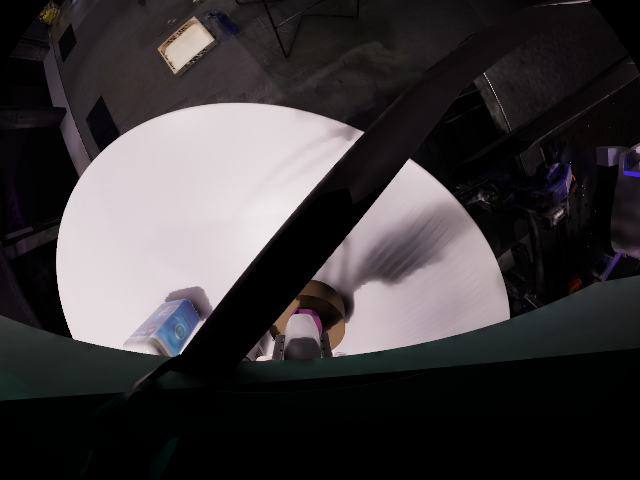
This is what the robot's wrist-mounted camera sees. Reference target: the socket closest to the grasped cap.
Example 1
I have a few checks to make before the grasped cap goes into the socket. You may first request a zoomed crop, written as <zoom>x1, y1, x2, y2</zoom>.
<zoom>250, 260, 400, 410</zoom>
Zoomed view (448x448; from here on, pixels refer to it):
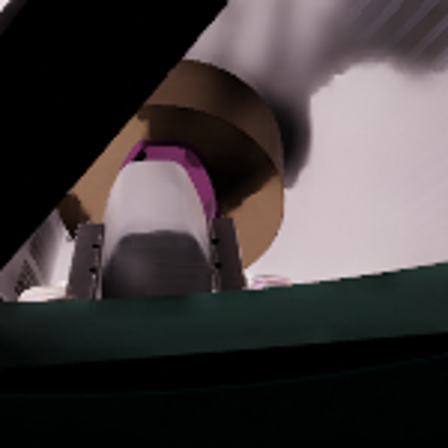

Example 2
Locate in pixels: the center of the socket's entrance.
[167, 205]

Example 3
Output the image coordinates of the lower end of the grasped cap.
[154, 232]

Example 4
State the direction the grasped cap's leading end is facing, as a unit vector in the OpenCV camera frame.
[-0.10, -0.06, 0.99]

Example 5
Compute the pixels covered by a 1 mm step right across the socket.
3.0

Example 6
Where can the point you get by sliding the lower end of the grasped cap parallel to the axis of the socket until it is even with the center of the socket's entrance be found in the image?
[163, 182]

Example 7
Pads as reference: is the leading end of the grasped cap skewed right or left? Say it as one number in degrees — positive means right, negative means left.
-2

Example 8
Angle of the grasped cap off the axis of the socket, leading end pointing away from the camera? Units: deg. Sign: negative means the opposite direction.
15

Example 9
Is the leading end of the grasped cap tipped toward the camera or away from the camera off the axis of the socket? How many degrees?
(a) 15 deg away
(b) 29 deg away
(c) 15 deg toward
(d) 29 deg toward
a

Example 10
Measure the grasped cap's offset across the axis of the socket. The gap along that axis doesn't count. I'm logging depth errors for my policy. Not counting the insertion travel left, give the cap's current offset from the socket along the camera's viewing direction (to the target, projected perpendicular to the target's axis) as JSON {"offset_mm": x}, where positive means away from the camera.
{"offset_mm": -9.4}

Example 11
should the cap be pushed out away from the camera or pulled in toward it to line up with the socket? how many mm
pushed out away from the camera, 9.4 mm
